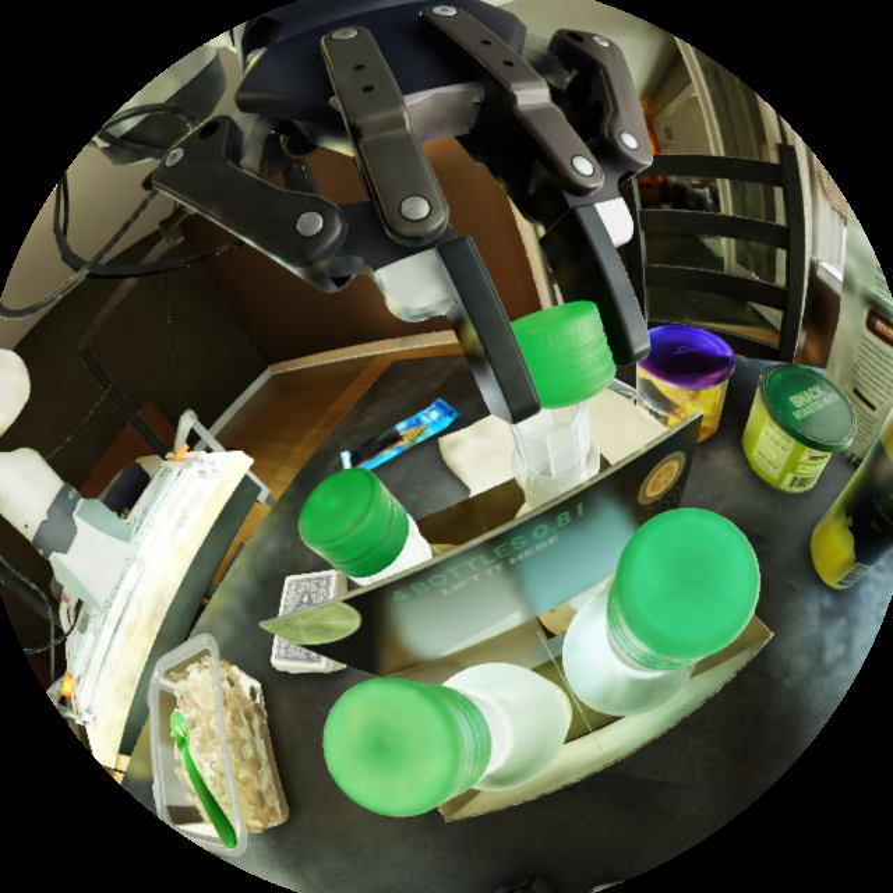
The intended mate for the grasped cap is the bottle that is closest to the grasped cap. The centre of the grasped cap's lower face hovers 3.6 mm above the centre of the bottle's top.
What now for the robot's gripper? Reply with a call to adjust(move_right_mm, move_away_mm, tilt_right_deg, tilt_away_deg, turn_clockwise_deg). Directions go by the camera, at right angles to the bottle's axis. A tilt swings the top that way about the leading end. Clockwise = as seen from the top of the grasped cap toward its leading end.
adjust(-6.0, -2.8, 7, -16, 0)
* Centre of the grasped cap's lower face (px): (566, 386)
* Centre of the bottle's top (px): (545, 409)
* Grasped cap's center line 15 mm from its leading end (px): (546, 327)
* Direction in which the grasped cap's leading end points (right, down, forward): [0.41, 0.82, 0.39]
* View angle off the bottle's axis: 50 degrees
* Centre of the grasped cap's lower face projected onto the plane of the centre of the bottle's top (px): (568, 398)
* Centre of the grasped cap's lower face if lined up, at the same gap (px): (543, 398)
